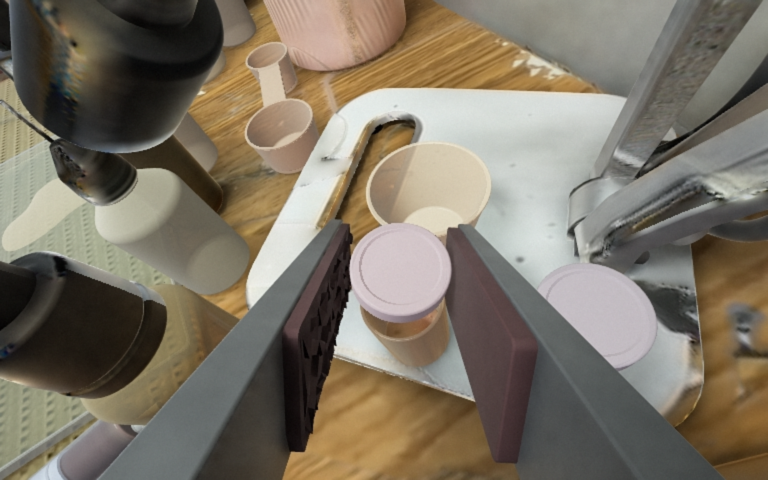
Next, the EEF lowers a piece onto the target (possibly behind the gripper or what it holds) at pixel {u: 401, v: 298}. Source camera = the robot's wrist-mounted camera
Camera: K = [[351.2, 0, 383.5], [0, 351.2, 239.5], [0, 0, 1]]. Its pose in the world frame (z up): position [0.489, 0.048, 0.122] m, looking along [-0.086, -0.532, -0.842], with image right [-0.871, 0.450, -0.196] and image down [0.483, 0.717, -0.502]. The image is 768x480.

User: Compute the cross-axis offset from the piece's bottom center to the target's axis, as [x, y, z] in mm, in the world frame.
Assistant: [2.3, 3.3, 0.0]
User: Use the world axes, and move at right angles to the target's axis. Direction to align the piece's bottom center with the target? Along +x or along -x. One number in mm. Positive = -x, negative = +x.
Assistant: -2.3
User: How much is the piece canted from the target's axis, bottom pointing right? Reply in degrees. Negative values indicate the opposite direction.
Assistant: -10
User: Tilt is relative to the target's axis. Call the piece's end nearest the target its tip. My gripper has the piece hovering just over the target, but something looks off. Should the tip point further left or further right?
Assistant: Further right.
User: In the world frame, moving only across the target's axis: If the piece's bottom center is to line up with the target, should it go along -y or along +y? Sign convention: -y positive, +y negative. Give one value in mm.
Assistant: -3.3
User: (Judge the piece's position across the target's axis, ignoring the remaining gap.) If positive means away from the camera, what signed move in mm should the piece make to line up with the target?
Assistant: -3.6 mm
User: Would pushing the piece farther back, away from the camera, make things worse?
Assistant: Yes
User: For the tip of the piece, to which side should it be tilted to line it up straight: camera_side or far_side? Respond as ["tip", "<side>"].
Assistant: ["tip", "camera_side"]
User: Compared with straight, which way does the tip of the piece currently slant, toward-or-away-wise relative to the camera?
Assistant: Away from the camera
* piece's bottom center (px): (399, 275)
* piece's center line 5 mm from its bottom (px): (400, 266)
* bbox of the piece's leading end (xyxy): [350, 233, 448, 323]
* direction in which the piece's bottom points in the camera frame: [0.00, 0.48, 0.88]
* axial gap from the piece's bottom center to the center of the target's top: 5.1 mm
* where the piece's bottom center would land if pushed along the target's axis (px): (402, 283)
